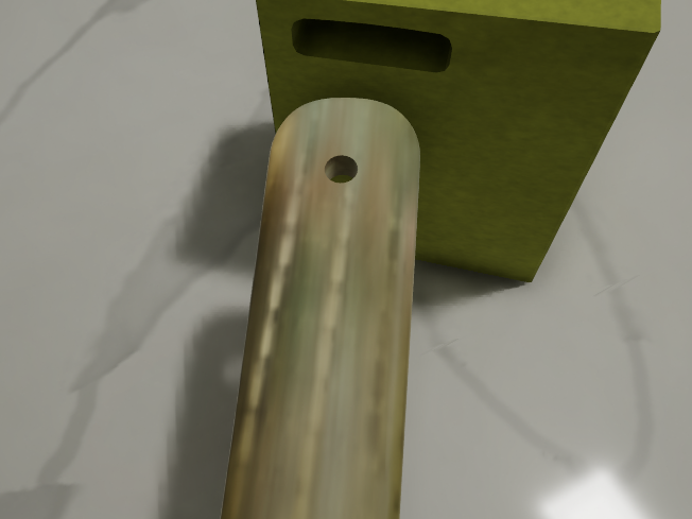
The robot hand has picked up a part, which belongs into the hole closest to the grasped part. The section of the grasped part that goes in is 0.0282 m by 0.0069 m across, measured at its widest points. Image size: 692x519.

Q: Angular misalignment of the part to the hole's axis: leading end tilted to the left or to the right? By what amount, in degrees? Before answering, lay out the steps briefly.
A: Leading end at (348, 103)
50 mm back along its center line: (324, 342)
If it were straight, that would be at (281, 332)
The difference has a component of 44.3 px to the right
At about 6.11 px/mm, that's 44.3 / 6.11 = 7.3 mm
Its rear end leans asin(7.3 / 50) = 8° that way, so its leading end points to the left
Answer: 8° left

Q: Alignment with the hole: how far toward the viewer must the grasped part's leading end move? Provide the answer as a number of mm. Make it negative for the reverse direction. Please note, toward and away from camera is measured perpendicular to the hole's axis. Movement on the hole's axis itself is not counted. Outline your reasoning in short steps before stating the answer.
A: Leading end at (348, 103), hole at (368, 44)
Gap along the axis ≈ 12.3 mm
Pushed straight in, it lands at (361, 59)
Its miss has a component of 15.9 px away from the viewer
Scale that way ≈ 3.45 px/mm
Offset = 15.9 / 3.45 = 4.6 mm
Answer: 4.6

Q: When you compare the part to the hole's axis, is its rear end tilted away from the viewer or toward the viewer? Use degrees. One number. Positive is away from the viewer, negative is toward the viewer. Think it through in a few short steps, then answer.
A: If it were straight, the part would be seen about 51° from end-on
It's seen about 51° from end-on
Its rear end leans 51 - 51 = 0°
Answer: 0
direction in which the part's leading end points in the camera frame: [0.16, -0.86, 0.49]
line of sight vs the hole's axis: 46°
